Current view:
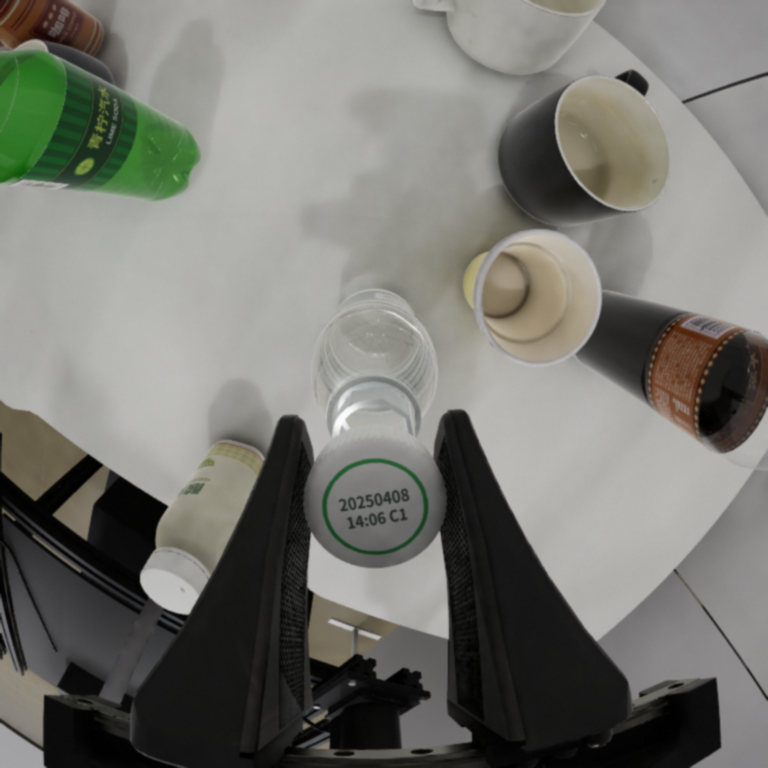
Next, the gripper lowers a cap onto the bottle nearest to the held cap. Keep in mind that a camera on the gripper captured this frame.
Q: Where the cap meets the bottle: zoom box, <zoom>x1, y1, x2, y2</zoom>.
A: <zoom>290, 340, 520, 570</zoom>
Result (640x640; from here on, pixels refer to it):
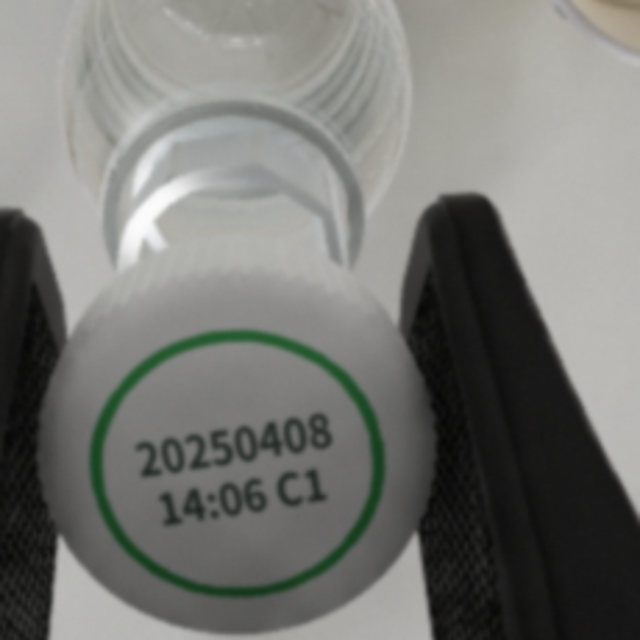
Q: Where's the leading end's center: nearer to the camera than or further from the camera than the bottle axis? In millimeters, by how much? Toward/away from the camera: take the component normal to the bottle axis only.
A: 0 mm
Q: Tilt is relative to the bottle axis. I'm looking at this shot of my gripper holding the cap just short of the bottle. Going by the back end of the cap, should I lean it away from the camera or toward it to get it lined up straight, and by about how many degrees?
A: Away from the camera, 14°
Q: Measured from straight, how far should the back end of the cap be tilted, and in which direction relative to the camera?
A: 14°, away from the camera
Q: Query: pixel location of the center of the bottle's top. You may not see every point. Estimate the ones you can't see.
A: [233, 273]
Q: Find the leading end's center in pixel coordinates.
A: [235, 407]
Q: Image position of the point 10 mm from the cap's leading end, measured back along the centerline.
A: [237, 449]
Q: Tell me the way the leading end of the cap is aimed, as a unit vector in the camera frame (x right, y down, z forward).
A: [-0.03, -0.09, 1.00]
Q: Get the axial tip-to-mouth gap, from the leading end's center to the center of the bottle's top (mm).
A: 27
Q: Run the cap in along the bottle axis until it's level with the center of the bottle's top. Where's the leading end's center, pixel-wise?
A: [234, 269]
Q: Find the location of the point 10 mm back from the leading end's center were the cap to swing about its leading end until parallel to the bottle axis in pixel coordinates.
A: [236, 476]
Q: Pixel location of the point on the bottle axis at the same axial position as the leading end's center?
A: [234, 411]
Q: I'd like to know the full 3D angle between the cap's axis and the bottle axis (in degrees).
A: 14
